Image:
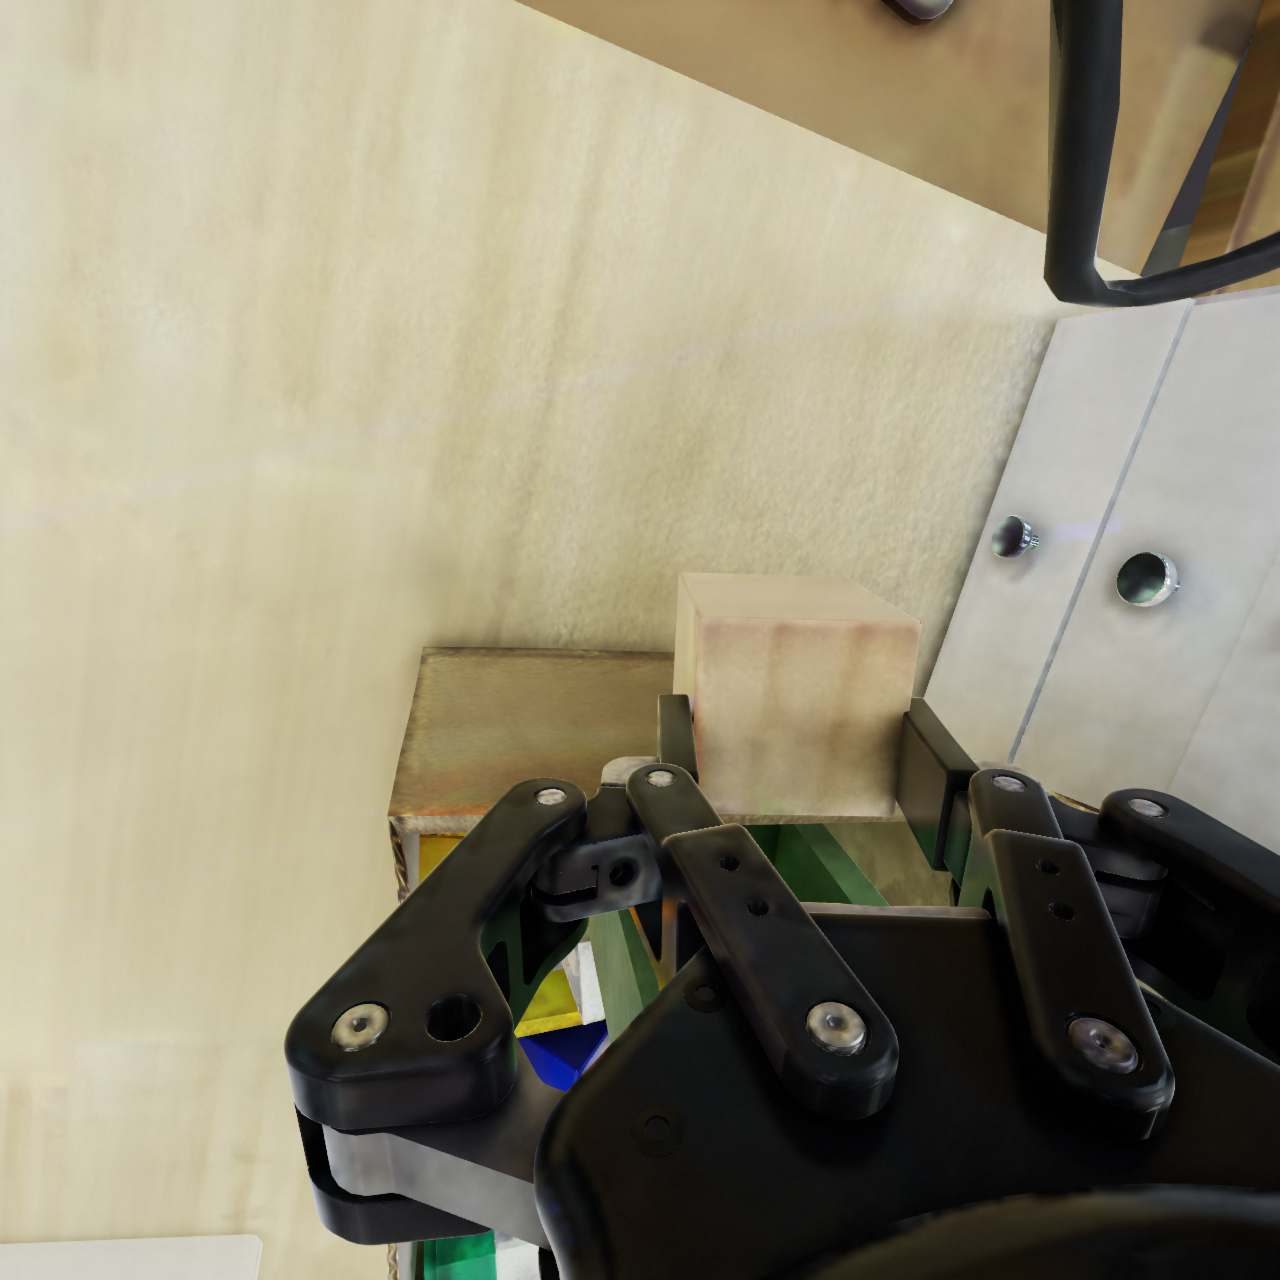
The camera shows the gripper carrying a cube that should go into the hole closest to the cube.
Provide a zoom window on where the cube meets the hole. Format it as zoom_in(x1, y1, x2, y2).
zoom_in(520, 390, 1130, 1000)
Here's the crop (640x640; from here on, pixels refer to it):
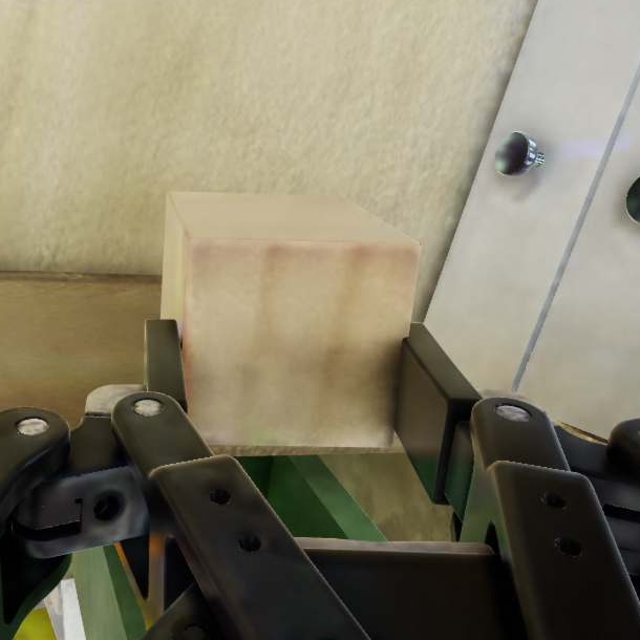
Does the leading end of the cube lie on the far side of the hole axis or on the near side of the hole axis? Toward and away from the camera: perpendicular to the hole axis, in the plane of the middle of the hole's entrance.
far side
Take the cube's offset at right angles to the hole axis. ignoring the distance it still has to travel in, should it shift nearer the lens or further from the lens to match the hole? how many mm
nearer the lens, 5 mm
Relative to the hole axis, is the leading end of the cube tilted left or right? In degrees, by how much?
right, 3°
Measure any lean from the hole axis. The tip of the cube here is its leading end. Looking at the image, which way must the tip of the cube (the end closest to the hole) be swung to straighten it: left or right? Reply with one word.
left
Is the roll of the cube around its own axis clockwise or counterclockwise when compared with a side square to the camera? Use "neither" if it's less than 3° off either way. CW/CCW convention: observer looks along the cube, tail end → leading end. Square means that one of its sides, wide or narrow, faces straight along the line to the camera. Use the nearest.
counterclockwise
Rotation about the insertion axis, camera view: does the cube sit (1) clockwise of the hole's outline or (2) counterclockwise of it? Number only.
1
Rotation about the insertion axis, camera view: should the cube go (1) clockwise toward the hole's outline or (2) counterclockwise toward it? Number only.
2
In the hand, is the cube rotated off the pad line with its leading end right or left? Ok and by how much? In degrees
left, 2°
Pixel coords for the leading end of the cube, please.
[260, 394]
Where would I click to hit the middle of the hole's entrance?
[226, 497]
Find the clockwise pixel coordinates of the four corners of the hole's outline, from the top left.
[113, 445], [275, 440], [365, 560], [159, 574]
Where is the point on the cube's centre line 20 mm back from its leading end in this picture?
[267, 319]
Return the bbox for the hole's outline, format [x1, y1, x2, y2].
[113, 440, 365, 574]
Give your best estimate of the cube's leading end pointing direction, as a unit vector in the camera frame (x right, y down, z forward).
[-0.03, 0.96, 0.27]
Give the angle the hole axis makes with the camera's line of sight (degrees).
57°
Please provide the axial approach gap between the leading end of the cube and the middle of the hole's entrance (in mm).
28 mm
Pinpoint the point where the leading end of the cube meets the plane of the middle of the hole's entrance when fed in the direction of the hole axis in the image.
[245, 490]
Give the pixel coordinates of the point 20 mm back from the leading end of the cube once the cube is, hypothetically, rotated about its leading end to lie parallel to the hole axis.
[272, 320]
